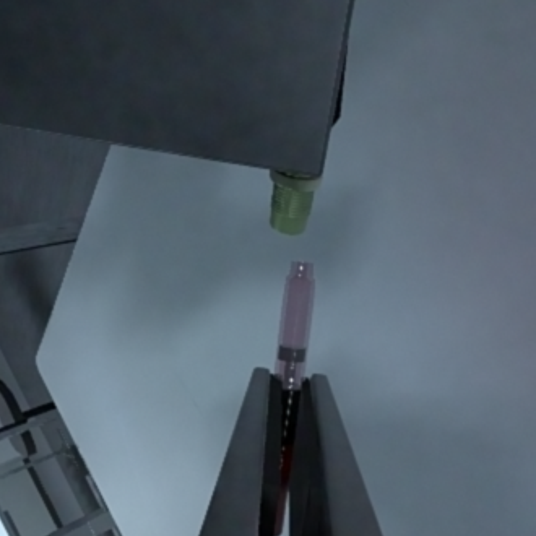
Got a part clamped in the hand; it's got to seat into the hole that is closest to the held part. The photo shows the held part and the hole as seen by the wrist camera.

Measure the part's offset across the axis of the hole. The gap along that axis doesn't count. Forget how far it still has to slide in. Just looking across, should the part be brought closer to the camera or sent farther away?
farther away

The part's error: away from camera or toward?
Toward the camera.

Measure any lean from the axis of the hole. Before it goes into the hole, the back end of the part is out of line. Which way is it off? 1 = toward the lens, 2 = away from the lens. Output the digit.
1

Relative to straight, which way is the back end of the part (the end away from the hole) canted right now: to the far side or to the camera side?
Camera side

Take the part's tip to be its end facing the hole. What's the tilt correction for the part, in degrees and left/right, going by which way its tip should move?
4° right

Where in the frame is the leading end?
[303, 261]

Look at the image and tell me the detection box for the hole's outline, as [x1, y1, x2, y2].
[272, 219, 303, 234]

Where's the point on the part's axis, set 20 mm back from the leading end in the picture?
[292, 347]

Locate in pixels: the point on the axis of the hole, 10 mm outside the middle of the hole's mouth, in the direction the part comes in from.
[281, 266]

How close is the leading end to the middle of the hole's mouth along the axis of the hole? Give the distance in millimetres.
6 mm

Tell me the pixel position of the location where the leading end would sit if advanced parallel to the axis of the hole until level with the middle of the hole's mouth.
[307, 238]

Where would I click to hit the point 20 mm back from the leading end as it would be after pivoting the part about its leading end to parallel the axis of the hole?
[289, 332]
